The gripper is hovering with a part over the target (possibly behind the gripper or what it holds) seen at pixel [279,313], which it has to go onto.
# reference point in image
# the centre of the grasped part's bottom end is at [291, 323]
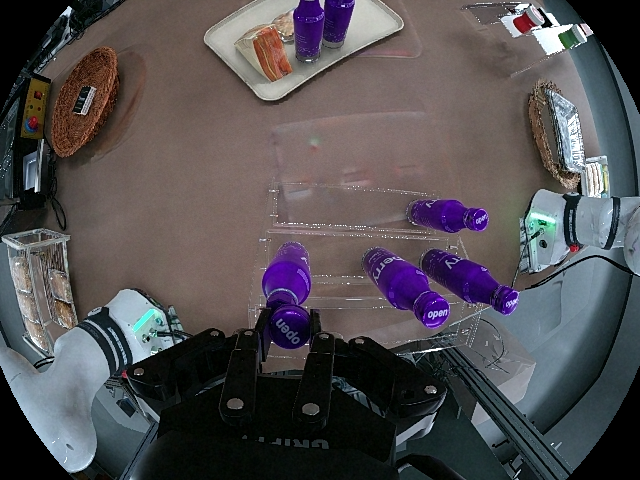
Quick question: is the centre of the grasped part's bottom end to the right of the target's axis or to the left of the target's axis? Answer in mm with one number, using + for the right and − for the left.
9.3
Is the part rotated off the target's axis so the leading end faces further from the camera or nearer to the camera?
further
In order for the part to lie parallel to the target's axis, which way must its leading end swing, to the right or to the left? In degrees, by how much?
3° left
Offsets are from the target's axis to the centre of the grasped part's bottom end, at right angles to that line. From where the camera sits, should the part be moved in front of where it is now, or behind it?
in front
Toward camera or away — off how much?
2.3 mm away from the camera.
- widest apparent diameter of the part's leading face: 41 px
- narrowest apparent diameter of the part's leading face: 38 px
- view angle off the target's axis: 27°
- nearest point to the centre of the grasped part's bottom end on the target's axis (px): [278, 318]
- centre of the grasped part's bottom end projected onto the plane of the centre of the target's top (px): [291, 318]
